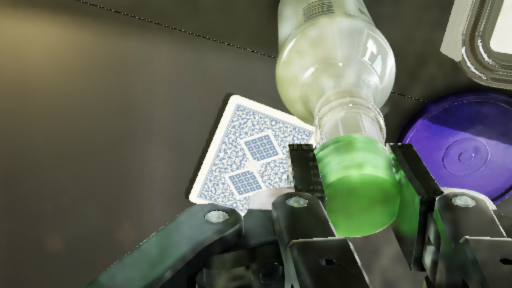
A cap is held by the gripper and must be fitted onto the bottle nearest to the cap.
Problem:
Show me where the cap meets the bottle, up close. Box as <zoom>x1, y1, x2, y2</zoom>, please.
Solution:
<zoom>280, 30, 440, 190</zoom>
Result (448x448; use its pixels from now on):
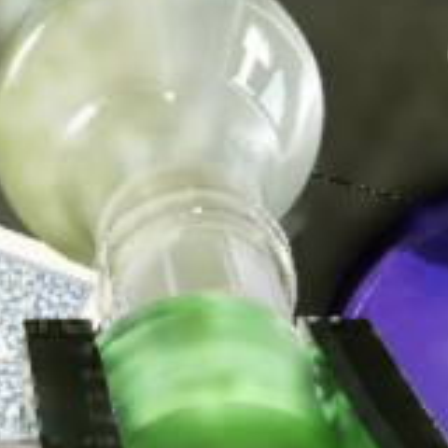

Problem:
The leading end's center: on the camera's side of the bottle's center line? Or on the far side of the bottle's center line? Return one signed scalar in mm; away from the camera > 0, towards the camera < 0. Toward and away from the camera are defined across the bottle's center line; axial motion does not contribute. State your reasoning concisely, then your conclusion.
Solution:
Leading end at [192, 383], bottle at [211, 360]
Gap along the axis ≈ 9.4 mm
Pushed straight on, it lands at [182, 338]
Its miss has a component of 28.3 px towards the camera
Scale that way ≈ 7.48 px/mm
Offset = 28.3 / 7.48 = 3.8 mm
Final answer: -3.8

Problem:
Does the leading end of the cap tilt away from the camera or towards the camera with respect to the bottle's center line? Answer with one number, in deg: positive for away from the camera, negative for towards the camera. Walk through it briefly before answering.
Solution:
Leading end at [192, 383]
10 mm back along its center line: [205, 446]
If it were straight, that would be at [203, 435]
The difference has a component of 11.1 px away from the camera
At about 8.02 px/mm, that's 11.1 / 8.02 = 1.4 mm
Its back end leans asin(1.4 / 10) = 8° that way, so its leading end points towards the camera
Final answer: -8

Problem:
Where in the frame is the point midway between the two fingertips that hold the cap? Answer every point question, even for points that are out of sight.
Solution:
[183, 395]

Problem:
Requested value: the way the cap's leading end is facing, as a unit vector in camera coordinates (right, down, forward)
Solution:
[0.00, -0.61, 0.79]

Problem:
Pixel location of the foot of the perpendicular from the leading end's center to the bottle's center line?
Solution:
[223, 406]

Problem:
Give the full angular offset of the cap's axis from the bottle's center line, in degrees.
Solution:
8 degrees
